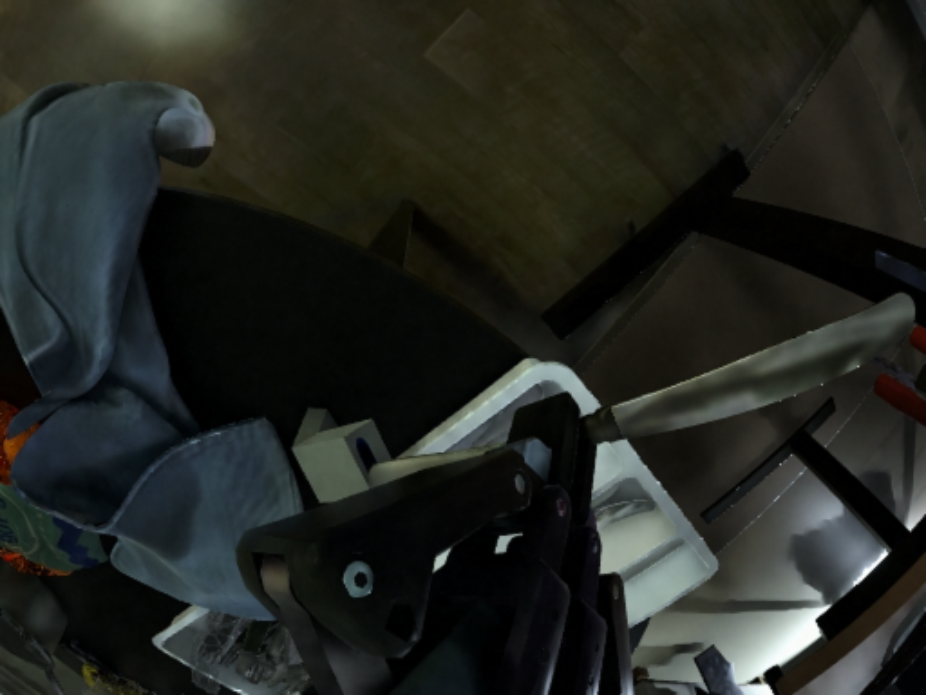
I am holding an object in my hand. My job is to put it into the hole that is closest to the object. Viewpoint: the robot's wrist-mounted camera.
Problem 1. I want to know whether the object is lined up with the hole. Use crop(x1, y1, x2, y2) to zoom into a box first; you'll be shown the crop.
crop(250, 380, 440, 570)
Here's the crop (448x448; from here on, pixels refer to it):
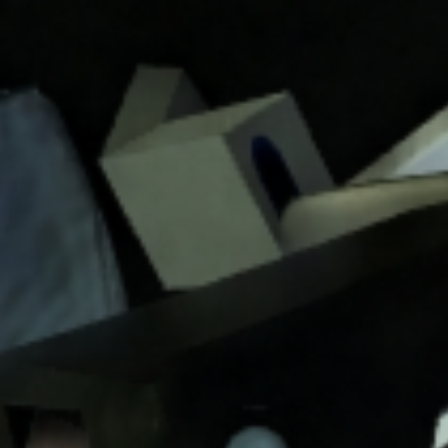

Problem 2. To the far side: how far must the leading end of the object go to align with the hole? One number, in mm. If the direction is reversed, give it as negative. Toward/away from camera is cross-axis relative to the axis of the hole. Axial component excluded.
4.7

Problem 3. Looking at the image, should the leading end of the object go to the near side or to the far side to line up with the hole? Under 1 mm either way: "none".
far side

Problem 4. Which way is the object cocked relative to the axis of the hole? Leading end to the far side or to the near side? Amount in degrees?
2 degrees to the near side
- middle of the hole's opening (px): (284,194)
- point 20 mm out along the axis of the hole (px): (349,184)
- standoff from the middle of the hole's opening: 5.4 mm
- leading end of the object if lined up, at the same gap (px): (300,192)
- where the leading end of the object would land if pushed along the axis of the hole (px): (273,251)
